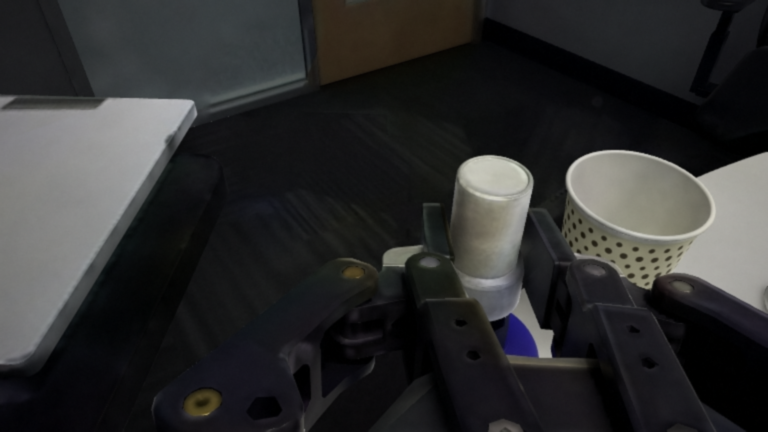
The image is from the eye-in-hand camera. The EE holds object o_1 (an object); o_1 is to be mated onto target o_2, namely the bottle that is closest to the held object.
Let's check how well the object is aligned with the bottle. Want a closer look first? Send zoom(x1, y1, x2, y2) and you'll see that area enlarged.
zoom(340, 110, 650, 420)
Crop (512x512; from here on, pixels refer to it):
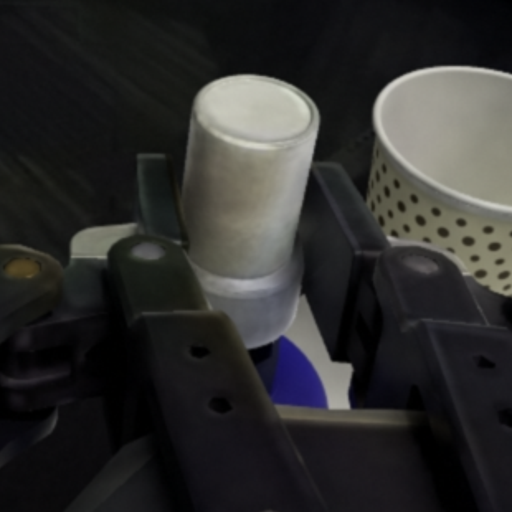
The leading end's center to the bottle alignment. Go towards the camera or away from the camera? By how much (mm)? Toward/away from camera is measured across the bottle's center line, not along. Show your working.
Leading end at (224, 295), bottle at (230, 334)
Gap along the axis ≈ 20.0 mm
Pushed straight on, it lands at (215, 357)
Its miss has a component of 25.4 px towards the camera
Scale that way ≈ 3.49 px/mm
Offset = 25.4 / 3.49 = 7.3 mm
Answer: Away, 7.3 mm
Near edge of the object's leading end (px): (215, 349)
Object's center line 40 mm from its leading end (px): (251, 139)
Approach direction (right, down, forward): [0.01, 0.77, 0.64]
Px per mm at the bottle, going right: 4.5
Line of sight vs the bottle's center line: 41 deg
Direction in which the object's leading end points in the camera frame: [-0.01, 0.77, 0.64]
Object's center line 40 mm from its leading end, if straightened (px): (247, 139)
